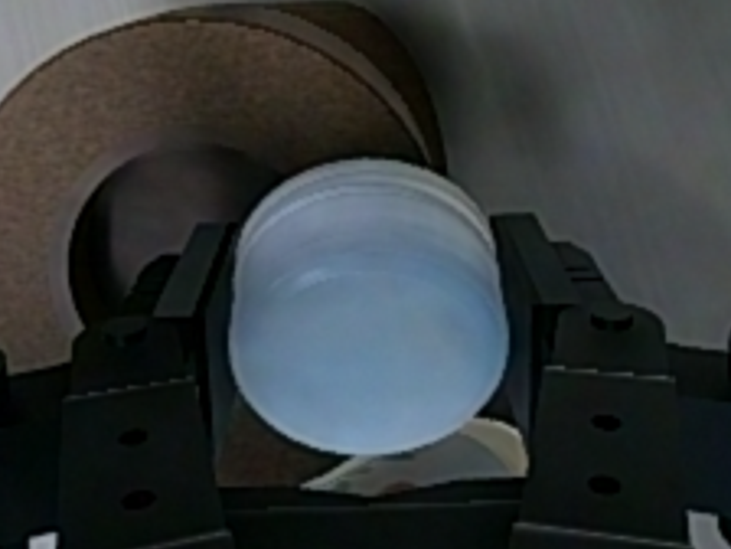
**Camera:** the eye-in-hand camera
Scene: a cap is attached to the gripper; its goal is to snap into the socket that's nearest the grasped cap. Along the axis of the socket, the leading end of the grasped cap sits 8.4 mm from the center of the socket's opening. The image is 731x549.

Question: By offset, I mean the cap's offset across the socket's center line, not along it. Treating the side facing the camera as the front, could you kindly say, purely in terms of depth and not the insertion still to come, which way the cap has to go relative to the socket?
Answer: Toward the back

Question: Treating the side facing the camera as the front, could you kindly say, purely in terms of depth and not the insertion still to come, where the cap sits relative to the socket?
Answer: In front of it

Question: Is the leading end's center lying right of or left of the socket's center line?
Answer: Right

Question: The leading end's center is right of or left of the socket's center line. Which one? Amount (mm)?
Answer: 26 mm right

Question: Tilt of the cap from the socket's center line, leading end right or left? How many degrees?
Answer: 6° left

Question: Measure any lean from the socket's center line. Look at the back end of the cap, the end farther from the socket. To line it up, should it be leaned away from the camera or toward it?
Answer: Toward it

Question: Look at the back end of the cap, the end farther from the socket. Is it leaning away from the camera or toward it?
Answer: Away
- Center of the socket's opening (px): (198, 271)
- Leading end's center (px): (366, 269)
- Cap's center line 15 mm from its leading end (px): (368, 334)
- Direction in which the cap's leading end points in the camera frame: [-0.03, -0.48, 0.88]
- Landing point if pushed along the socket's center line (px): (365, 252)
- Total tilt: 20°
